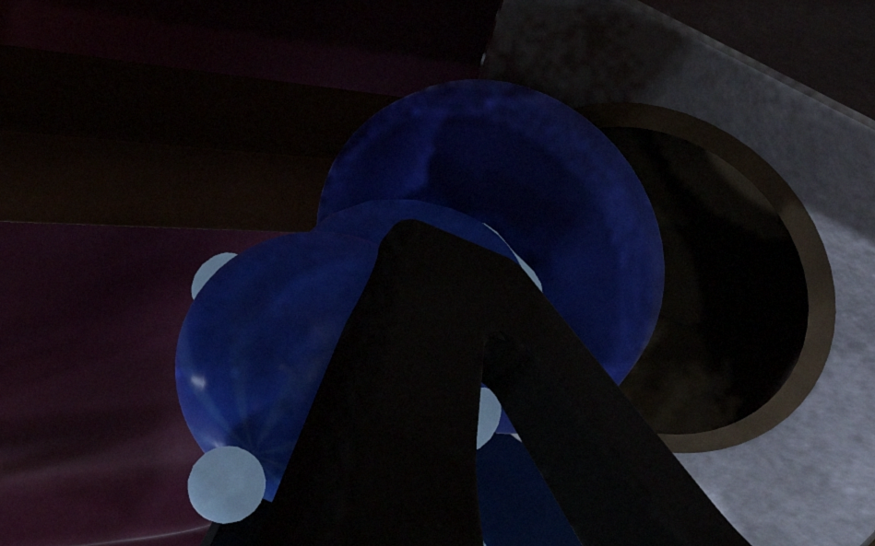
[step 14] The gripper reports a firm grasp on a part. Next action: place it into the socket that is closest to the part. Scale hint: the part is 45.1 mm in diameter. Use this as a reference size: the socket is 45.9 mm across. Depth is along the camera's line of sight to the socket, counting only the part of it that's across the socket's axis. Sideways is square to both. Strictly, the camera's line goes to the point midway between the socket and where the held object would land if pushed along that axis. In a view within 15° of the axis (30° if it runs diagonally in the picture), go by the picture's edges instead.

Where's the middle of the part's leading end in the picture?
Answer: [489, 257]
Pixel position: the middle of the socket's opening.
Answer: [632, 290]
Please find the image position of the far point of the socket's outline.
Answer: [536, 370]
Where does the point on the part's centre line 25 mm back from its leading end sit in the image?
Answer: [393, 336]
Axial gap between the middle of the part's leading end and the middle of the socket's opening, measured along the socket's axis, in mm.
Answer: 15.3 mm
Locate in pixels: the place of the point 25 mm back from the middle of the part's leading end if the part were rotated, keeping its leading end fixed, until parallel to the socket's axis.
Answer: [374, 347]
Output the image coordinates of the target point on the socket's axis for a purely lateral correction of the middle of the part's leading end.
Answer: [585, 341]
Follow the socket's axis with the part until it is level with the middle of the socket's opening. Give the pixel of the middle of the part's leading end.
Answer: [543, 214]
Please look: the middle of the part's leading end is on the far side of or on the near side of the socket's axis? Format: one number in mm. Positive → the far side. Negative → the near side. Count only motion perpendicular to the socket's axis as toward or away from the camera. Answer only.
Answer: +2.1
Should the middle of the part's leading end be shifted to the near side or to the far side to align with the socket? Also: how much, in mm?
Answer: 2.1 mm to the near side
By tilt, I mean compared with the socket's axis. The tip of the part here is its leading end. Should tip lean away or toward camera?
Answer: toward
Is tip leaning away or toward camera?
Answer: away
